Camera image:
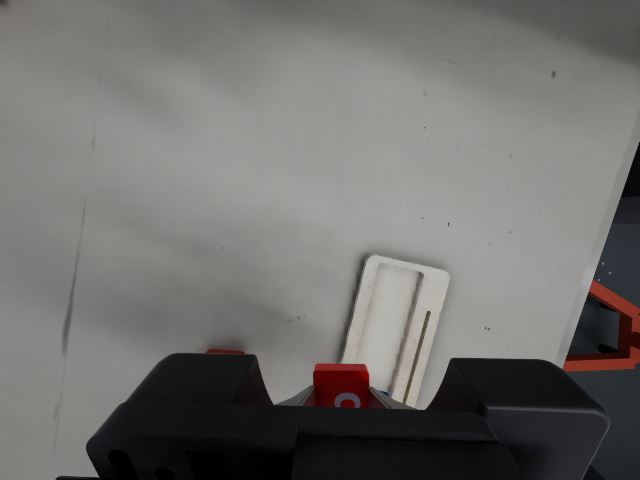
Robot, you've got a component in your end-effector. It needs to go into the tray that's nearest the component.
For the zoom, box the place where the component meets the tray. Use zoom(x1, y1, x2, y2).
zoom(170, 140, 510, 480)
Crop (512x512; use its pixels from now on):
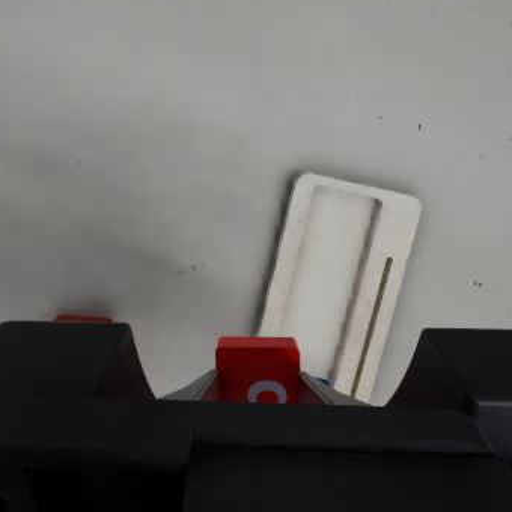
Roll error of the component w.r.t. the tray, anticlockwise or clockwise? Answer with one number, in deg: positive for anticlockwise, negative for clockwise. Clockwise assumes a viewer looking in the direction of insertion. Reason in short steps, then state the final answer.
Across its leading end, its midline runs from [217, 376] to [297, 377]
Matched to the tray, that would run from [218, 366] to [297, 387]
So it's rolled about 14° anticlockwise
Answer: 14
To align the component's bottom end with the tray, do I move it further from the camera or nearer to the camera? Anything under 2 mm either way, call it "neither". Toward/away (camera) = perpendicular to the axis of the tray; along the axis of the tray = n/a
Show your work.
Leading end at [257, 377], tray at [323, 292]
Gap along the axis ≈ 42.4 mm
Pushed straight in, it lands at [255, 320]
Its miss has a component of 15.9 px further from the camera
Scale that way ≈ 1.93 px/mm
Offset = 15.9 / 1.93 = 8.2 mm
Answer: Nearer
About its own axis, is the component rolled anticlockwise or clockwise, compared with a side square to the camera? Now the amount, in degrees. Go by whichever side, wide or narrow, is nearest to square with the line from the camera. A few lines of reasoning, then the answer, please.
Across its leading end, its midline runs from [217, 376] to [297, 377]
Square to the camera, that would run from [217, 377] to [297, 376]
So it's rolled about 1° clockwise
Answer: 1° clockwise
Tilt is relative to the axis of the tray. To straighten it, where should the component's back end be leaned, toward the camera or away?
It should be leaned away from the camera.
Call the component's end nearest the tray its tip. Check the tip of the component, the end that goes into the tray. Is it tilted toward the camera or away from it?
Away from it
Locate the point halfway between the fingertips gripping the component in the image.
[254, 380]
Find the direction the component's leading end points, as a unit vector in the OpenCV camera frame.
[0.06, 0.04, 1.00]
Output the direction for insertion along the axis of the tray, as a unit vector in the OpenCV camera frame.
[0.06, -0.08, 0.99]
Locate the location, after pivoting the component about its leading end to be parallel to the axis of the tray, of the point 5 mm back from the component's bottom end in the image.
[258, 386]
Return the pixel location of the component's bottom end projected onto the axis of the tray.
[344, 342]
